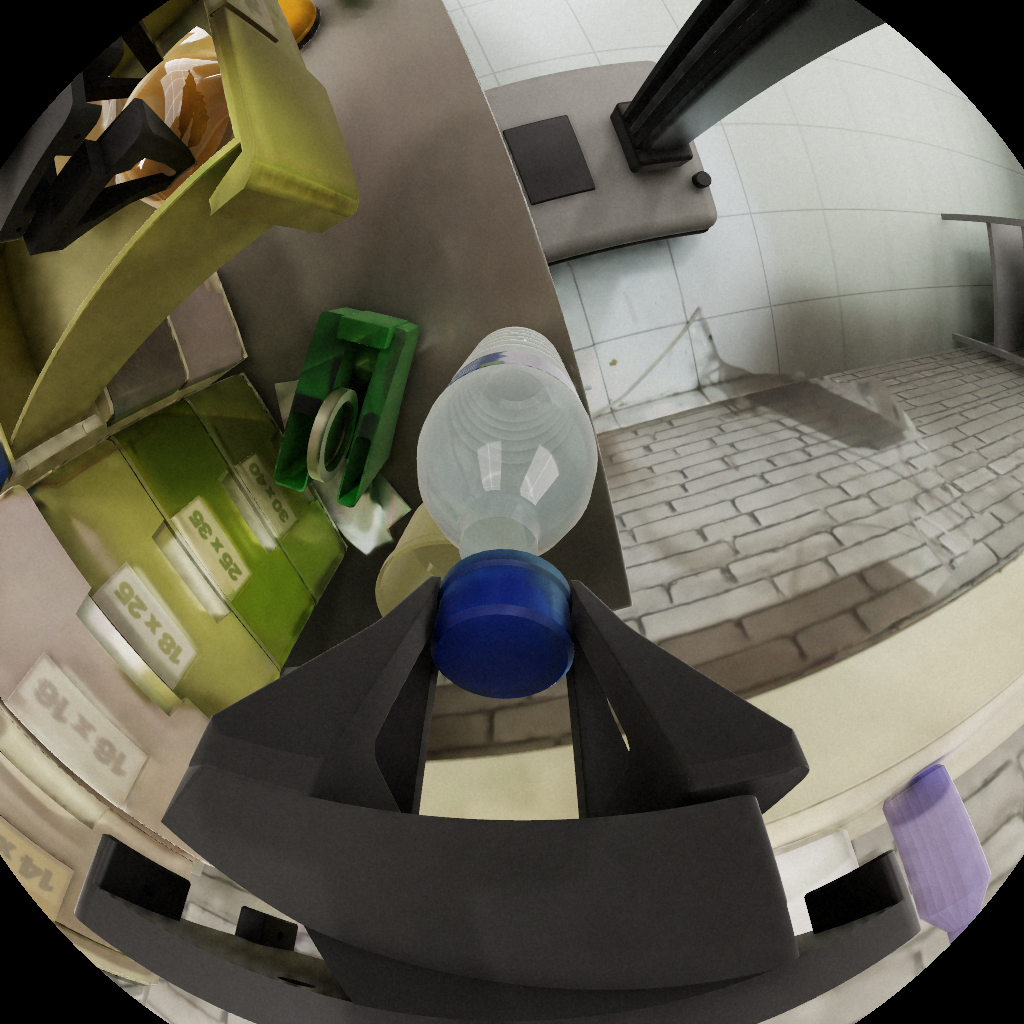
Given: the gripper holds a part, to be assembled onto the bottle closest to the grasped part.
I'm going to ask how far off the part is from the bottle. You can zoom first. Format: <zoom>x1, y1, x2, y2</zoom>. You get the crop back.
<zoom>380, 440, 650, 710</zoom>
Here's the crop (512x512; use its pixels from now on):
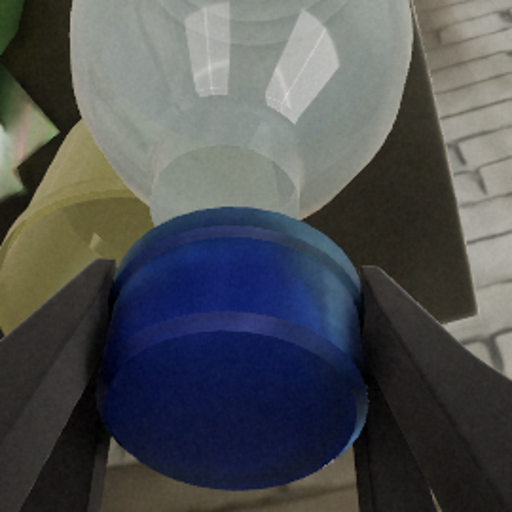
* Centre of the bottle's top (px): (224, 210)

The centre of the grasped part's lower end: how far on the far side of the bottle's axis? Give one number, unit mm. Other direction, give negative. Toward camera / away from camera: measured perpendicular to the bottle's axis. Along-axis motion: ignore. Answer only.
-4

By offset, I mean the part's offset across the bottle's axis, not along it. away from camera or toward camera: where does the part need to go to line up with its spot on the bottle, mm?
away from camera, 4 mm

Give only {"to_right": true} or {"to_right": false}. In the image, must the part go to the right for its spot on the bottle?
{"to_right": false}
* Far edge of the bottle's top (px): (220, 268)

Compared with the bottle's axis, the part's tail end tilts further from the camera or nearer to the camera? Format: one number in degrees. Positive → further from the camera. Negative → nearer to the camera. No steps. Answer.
0
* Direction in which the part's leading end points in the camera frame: [0.02, -0.50, 0.87]
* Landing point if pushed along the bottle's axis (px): (244, 190)
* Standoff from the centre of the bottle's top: 30 mm
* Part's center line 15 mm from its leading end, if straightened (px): (232, 390)

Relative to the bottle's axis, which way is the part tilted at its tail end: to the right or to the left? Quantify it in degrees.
0 deg
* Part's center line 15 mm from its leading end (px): (232, 389)
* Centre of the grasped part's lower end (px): (236, 310)
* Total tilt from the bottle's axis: 0 deg
